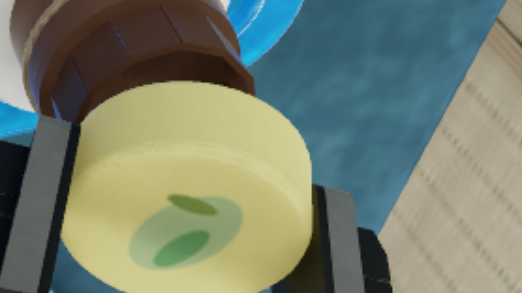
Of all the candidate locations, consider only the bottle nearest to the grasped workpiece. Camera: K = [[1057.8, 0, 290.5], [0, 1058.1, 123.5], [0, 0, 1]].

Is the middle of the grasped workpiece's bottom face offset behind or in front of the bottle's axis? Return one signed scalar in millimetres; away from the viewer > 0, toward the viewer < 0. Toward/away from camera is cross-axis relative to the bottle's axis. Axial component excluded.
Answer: 0
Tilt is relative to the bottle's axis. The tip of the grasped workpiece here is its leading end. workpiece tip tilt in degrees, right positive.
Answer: 24
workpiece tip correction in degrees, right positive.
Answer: -24
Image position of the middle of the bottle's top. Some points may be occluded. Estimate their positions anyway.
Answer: (166, 124)
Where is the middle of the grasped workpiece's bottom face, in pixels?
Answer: (191, 164)
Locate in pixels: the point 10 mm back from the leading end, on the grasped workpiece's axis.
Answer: (186, 210)
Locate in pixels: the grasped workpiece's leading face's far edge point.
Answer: (227, 236)
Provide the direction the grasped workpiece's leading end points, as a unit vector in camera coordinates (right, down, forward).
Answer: [0.00, -0.71, 0.70]
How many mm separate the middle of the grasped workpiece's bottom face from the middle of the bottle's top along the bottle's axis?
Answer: 11 mm
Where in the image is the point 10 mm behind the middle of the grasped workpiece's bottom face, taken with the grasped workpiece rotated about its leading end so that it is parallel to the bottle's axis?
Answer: (213, 204)
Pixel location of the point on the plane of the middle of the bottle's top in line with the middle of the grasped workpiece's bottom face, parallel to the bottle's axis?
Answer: (169, 124)
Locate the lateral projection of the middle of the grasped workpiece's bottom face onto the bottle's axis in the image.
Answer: (188, 165)
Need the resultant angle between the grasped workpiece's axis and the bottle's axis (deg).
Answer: 25
